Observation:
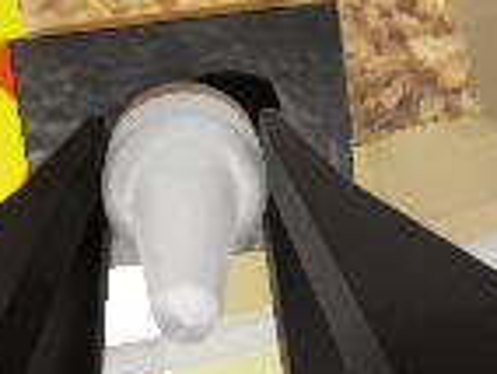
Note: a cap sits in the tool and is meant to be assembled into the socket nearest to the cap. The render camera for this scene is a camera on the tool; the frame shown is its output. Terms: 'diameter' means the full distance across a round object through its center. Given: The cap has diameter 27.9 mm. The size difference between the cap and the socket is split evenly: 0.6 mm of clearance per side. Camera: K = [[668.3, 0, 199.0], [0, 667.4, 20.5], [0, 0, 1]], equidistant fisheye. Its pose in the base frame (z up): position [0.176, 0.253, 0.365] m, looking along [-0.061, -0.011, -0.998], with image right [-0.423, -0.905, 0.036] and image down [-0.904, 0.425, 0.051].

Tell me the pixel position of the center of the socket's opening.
(228, 145)
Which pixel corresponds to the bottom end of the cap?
(183, 153)
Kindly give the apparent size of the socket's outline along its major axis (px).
151
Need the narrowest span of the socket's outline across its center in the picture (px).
144
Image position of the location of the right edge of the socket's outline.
(303, 143)
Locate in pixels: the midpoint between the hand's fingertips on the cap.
(183, 140)
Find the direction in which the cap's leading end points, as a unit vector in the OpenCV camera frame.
[-0.03, -0.12, 0.99]
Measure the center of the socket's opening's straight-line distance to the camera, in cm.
12.9 cm
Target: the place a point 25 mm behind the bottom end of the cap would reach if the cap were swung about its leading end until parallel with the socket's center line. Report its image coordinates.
(186, 194)
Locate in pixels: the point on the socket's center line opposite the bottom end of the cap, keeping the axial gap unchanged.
(229, 149)
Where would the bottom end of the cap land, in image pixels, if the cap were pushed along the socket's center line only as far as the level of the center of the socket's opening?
(183, 149)
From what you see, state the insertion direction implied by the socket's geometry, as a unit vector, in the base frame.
[0.00, 0.00, -1.00]
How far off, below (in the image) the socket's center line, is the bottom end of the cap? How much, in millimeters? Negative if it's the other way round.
0.7
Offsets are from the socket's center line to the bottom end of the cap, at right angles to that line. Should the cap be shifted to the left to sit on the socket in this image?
No
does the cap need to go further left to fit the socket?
no
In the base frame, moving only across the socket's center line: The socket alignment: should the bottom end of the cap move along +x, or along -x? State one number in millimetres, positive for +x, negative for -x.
-3.0
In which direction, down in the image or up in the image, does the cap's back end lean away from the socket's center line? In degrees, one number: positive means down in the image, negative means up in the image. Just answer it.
4
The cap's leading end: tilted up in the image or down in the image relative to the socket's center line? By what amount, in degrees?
4° up
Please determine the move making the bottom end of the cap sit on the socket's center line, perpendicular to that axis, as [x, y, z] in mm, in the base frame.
[-3.0, -8.1, 0.0]
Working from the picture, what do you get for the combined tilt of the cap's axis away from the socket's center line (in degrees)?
4
